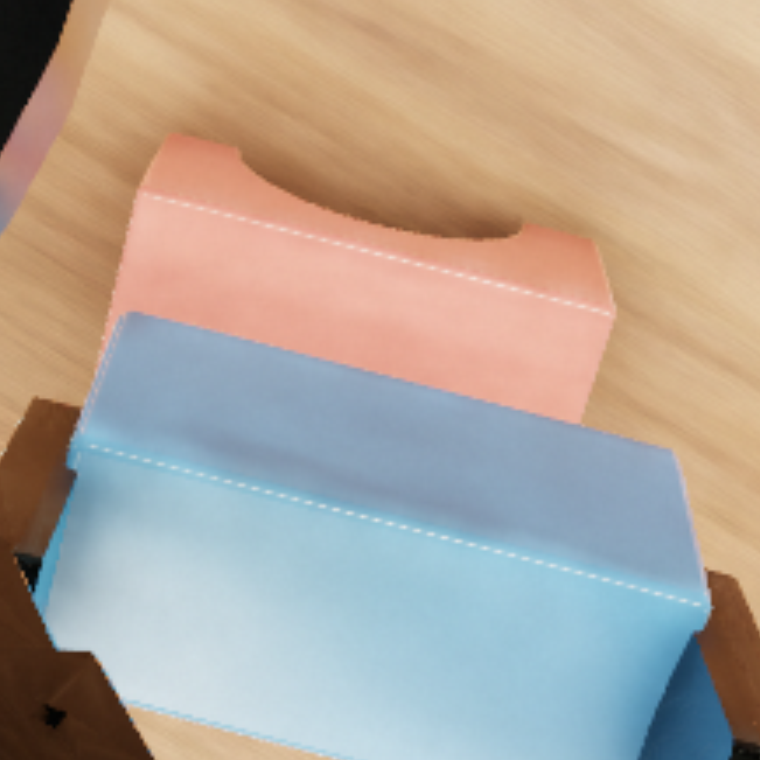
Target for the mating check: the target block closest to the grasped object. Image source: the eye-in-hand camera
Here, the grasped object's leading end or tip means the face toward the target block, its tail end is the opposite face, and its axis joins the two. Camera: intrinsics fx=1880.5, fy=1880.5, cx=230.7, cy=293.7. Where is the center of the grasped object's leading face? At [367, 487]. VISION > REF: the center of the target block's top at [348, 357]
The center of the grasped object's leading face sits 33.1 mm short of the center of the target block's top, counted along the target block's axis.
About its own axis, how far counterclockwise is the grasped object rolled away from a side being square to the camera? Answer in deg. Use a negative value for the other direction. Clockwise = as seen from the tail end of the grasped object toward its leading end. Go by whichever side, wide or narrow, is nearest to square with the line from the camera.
-11
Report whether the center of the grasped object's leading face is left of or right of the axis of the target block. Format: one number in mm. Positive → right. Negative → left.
+3.1
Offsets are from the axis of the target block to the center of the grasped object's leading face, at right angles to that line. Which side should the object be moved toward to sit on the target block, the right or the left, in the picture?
left
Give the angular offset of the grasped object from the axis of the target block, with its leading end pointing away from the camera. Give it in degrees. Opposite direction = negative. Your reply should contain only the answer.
-7
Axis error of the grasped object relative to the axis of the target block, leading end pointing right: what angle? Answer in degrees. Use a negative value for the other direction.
+1
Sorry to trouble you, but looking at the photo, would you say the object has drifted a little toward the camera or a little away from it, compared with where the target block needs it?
away
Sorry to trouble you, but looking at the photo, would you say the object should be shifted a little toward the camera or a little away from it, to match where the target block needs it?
toward
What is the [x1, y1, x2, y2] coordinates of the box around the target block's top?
[88, 186, 620, 521]
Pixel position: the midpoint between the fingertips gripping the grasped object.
[355, 553]
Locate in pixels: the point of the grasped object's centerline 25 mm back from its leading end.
[355, 623]
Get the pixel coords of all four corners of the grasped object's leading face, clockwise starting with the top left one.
[121, 302], [682, 447], [598, 661], [70, 524]
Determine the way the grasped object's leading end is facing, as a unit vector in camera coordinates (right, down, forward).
[0.11, -0.42, 0.90]
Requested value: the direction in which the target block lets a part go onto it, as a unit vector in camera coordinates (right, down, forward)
[0.09, -0.31, 0.95]
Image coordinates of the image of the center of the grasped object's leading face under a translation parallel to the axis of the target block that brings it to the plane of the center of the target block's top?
[372, 377]
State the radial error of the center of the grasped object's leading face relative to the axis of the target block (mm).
4.0 mm
